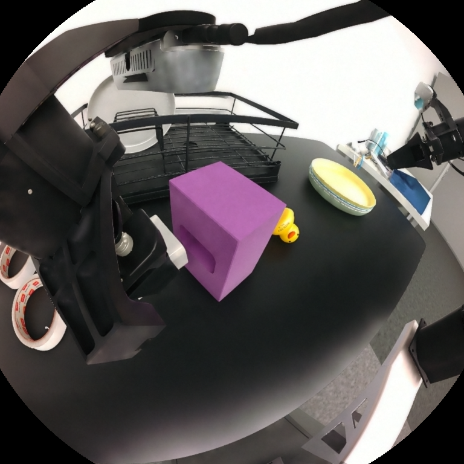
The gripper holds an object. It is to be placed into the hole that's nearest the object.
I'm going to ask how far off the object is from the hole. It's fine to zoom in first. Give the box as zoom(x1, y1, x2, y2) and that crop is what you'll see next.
zoom(110, 170, 250, 310)
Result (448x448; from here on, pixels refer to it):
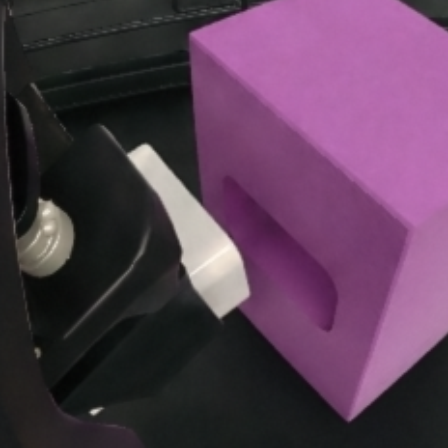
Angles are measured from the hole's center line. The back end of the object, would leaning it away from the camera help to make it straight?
No
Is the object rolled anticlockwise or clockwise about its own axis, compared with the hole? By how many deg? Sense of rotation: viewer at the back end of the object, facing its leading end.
0.0°
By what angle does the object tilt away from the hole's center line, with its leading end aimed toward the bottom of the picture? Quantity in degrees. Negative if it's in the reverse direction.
-2.3
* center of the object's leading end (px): (194, 219)
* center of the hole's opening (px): (275, 254)
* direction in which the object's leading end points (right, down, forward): [0.71, -0.53, 0.47]
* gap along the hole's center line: 0.014 m
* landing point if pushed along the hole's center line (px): (238, 193)
